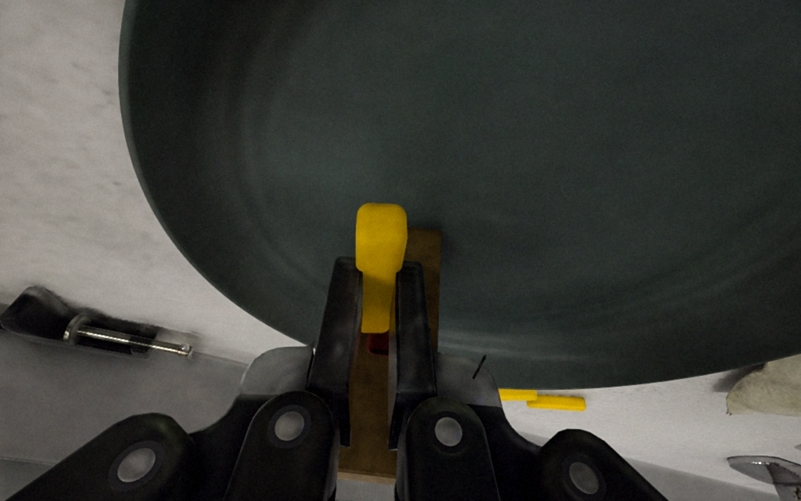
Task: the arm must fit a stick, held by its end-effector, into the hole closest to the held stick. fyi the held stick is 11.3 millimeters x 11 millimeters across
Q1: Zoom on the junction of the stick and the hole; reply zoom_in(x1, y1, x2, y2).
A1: zoom_in(320, 260, 460, 400)
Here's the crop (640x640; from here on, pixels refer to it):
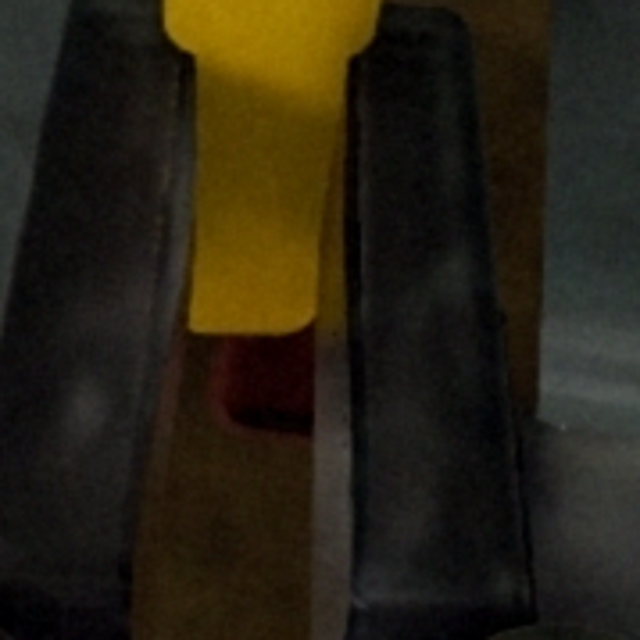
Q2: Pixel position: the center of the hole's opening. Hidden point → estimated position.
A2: [299, 357]
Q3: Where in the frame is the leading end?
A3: [243, 271]
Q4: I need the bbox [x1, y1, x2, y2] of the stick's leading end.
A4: [168, 204, 314, 342]
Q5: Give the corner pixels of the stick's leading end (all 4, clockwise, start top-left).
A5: [175, 204], [313, 206], [314, 342], [168, 340]
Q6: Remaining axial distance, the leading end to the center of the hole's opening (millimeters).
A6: 10.7 mm
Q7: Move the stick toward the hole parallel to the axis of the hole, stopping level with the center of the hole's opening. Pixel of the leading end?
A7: [238, 330]
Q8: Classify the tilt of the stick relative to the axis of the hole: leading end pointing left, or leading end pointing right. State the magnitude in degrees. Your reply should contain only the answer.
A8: left, 0.5 degrees
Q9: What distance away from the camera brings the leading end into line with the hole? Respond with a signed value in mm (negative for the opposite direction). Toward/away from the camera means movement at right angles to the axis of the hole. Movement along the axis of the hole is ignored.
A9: -1.7
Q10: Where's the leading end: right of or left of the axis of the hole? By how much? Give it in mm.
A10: left, 4.9 mm
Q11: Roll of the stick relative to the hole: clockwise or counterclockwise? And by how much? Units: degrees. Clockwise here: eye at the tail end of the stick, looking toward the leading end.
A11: counterclockwise, 7.0 degrees
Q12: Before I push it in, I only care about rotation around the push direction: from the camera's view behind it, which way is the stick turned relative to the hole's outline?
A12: Counterclockwise
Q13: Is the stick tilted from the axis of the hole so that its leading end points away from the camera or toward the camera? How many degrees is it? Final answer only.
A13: away, 1.2 degrees
